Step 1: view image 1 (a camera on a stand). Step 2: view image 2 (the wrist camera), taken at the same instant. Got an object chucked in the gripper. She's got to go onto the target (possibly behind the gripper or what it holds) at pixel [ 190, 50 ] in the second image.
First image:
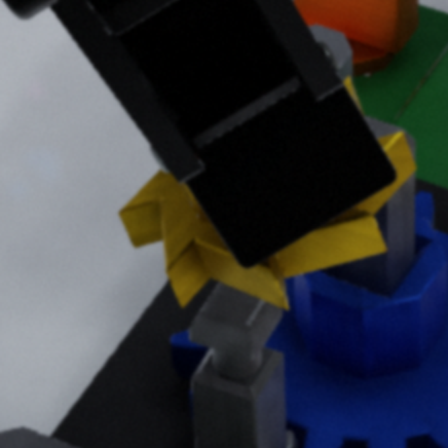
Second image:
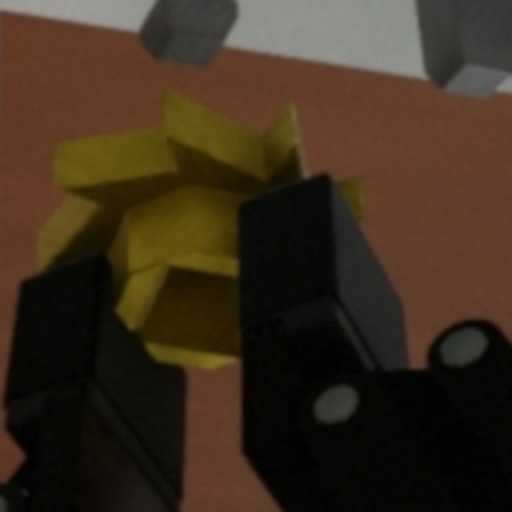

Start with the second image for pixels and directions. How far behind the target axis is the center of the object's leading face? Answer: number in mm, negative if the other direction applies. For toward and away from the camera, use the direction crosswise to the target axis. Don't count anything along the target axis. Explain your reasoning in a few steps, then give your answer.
The second image: leading end at (196, 202), target at (190, 50)
The first image: leading end at (274, 210), target at (234, 300)
Let g be the gap along the axis, d the offset away from the second image's camera, and s the offset to the right in the second image
s ≈ -0.1 mm
In the second image it looks 14.7 mm out along the axis: 0.84 g + 0.55 d = 14.7
In the first image it looks 4.6 mm across the axis (right is positive): 0.99 d + 0.1 s = 4.6
Solving: g = 14.5 mm, d = 4.7 mm
Answer: 4.7

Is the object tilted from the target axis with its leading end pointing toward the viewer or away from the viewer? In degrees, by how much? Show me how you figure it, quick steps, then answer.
If it were straight, the object would be seen about 62° from end-on
It's seen about 46° from end-on
Its back end leans 62 - 46 = 16° toward the viewer, so its leading end points away from the viewer
Answer: 16 degrees away
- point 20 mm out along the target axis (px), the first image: (229, 171)
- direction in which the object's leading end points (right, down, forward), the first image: [0.36, 0.70, 0.62]
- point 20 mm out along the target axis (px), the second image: (199, 230)
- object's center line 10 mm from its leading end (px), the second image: (201, 279)
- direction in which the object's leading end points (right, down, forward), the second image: [-0.03, -0.71, 0.70]
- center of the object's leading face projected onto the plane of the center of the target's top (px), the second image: (190, 76)
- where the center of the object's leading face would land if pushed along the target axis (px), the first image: (277, 303)

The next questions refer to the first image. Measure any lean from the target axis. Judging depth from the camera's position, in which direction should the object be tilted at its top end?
Toward the camera's position
